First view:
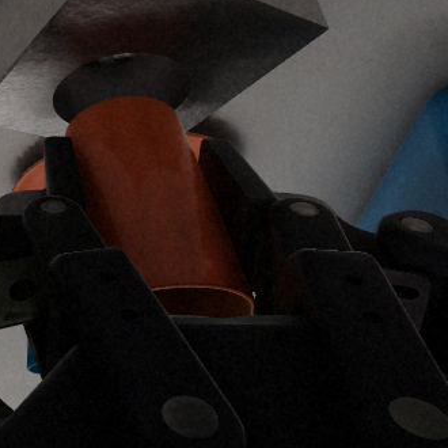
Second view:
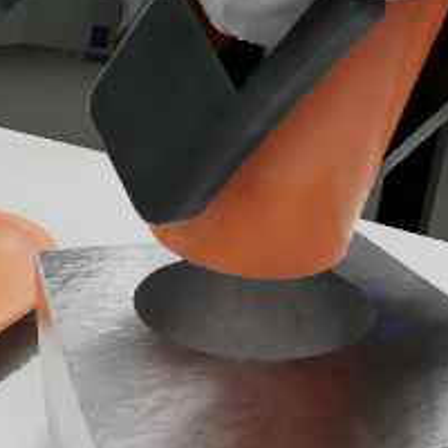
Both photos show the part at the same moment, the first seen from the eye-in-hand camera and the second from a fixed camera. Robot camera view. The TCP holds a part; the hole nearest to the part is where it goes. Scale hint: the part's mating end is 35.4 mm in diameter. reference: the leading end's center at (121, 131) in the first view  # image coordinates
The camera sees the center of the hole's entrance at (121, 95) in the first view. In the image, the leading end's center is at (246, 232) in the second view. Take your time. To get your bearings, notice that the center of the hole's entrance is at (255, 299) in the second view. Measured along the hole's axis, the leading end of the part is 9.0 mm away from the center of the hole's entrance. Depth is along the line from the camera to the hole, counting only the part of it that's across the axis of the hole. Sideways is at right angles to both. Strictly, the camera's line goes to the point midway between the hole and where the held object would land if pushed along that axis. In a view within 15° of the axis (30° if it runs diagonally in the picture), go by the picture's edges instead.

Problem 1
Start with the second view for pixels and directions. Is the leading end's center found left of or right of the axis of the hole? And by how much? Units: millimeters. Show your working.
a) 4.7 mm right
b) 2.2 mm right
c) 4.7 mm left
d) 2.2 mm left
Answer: Leading end at (246, 232), hole at (255, 299)
Gap along the axis ≈ 9.0 mm
Pushed straight in, it lands at (241, 290)
Its miss has a component of 14.4 px left
Scale that way ≈ 6.5 px/mm
Offset = 14.4 / 6.5 = 2.2 mm
Final answer: d
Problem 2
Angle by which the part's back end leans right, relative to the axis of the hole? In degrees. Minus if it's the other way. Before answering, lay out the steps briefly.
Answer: Leading end at (246, 232)
10 mm back along its center line: (259, 167)
If it were straight, that would be at (254, 165)
The difference has a component of 5.4 px right
At about 6.84 px/mm, that's 5.4 / 6.84 = 0.8 mm
Its back end leans asin(0.8 / 10) = 5° that way, so its leading end points left
Final answer: 5
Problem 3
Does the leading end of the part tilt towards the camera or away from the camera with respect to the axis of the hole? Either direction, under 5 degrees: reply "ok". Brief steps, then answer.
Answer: Leading end at (246, 232)
10 mm back along its center line: (259, 167)
If it were straight, that would be at (254, 165)
The difference has a component of 1.1 px towards the camera
At about 1.7 px/mm, that's 1.1 / 1.7 = 0.6 mm
Its back end leans asin(0.6 / 10) = 3° that way, so its leading end points away from the camera
Final answer: ok
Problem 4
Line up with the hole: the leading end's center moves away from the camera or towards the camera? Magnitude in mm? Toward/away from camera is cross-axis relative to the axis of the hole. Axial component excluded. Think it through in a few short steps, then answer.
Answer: The second view: leading end at (246, 232), hole at (255, 299)
The first view: leading end at (121, 131), hole at (121, 95)
Let g be the gap along the axis, d the offset away from the second view's camera, and s the offset to the right in the second view
s ≈ -2.2 mm
In the second view it looks 9.4 mm out along the axis: 0.92 g + 0.4 d = 9.4
In the first view it looks -1.7 mm across the axis (right is positive): -0.91 d - 0.42 s = -1.7
Solving: g = 9.0 mm, d = 2.9 mm
Final answer: Towards, 2.9 mm
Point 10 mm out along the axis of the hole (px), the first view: (126, 127)
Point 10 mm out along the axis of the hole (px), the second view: (261, 234)
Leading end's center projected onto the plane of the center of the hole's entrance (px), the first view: (116, 102)
